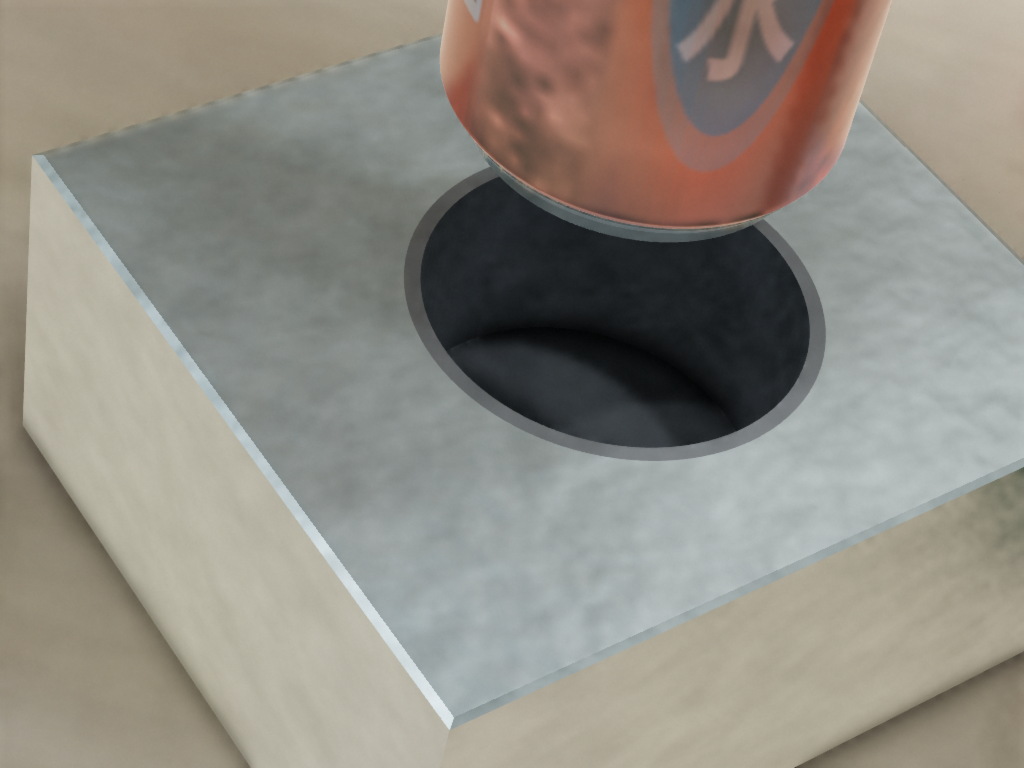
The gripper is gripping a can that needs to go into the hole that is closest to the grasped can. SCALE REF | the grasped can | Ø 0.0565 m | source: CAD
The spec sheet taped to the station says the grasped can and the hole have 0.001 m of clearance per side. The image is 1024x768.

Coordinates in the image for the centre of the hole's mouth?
(616, 297)

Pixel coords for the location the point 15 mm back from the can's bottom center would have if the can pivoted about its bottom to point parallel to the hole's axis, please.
(657, 39)

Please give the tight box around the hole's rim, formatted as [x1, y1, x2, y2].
[420, 162, 809, 447]

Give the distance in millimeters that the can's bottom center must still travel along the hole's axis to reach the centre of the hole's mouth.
33.1 mm

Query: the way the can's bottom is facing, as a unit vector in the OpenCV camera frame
[-0.15, 0.67, 0.72]

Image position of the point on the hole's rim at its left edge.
(425, 246)

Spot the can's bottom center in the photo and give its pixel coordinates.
(635, 122)

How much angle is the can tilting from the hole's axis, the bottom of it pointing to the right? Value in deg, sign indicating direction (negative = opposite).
0.8

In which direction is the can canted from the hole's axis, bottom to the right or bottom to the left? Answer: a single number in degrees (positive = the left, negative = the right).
-0.8
